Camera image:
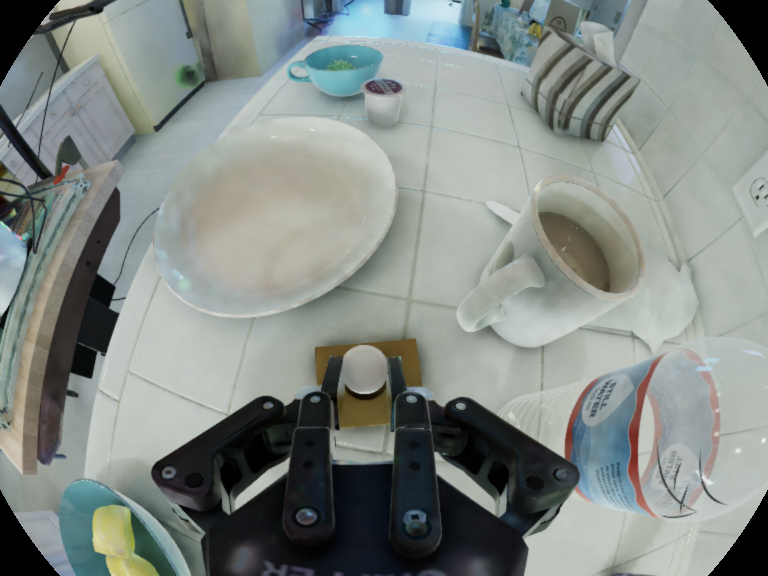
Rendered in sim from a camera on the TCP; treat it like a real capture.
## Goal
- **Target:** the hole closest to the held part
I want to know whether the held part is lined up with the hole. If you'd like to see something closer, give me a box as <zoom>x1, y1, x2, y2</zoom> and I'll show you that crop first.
<zoom>310, 320, 410, 420</zoom>
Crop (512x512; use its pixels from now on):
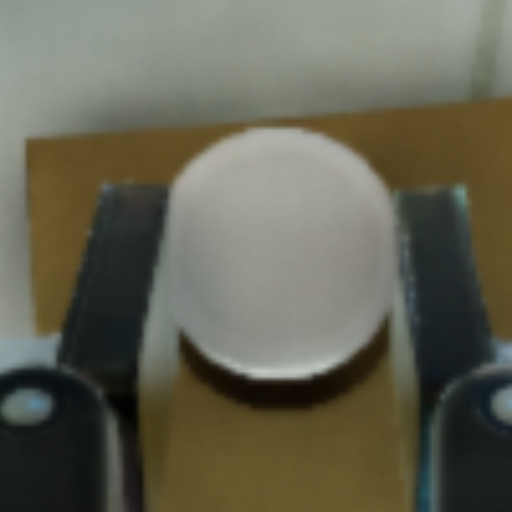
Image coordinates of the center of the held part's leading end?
(279, 260)
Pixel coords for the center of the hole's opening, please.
(280, 289)
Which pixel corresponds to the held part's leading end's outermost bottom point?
(277, 379)
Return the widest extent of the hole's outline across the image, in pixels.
246 px
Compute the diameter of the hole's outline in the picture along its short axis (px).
239 px
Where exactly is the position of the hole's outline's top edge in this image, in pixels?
(282, 170)
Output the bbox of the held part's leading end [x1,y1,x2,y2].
[159, 144, 398, 379]
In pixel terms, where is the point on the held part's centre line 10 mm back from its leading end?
(279, 250)
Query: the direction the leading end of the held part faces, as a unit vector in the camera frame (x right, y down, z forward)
[-0.06, 0.37, 0.93]
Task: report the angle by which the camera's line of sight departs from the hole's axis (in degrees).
8 deg
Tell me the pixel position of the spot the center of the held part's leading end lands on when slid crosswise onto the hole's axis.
(275, 256)
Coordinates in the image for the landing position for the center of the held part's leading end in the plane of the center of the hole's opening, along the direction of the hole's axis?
(284, 293)
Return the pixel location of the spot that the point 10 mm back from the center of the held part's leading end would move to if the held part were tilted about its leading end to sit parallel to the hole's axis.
(276, 246)
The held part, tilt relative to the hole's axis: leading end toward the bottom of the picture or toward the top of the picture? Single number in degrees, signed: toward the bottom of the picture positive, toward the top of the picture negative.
-3
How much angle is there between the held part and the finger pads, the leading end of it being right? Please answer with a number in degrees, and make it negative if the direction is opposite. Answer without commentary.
-1
